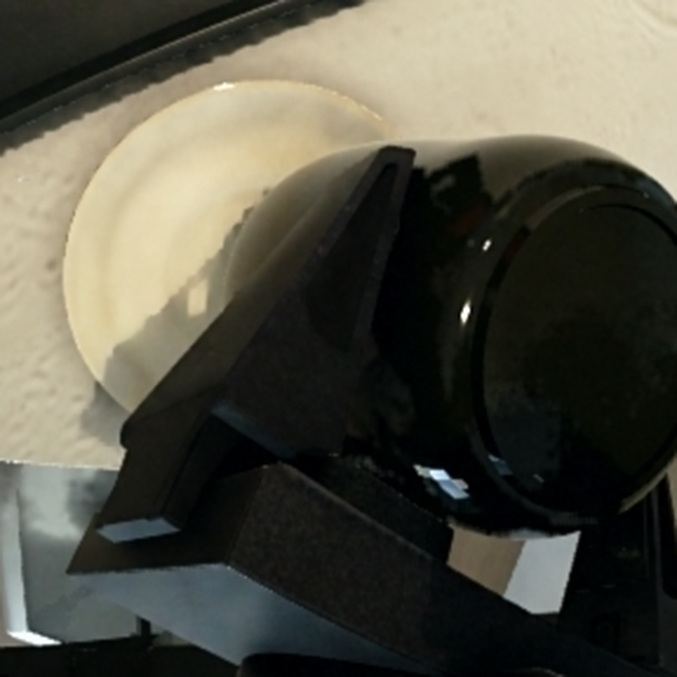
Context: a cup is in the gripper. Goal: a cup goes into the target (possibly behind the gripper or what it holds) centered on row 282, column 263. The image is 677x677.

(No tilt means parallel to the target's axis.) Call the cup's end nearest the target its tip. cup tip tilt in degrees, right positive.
-8
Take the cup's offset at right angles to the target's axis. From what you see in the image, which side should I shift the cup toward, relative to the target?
The left
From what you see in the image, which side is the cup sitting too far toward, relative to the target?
The right
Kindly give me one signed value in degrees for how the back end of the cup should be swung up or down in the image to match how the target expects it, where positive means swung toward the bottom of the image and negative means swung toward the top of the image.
+17°
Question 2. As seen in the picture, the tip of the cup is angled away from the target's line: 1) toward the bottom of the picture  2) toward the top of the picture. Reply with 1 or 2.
1
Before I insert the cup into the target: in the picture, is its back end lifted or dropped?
Lifted
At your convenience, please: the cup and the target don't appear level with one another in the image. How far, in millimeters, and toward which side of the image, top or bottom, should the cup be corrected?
Toward the top, 4.8 mm
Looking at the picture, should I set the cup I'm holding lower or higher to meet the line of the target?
higher
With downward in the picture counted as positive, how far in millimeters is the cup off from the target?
+4.8 mm
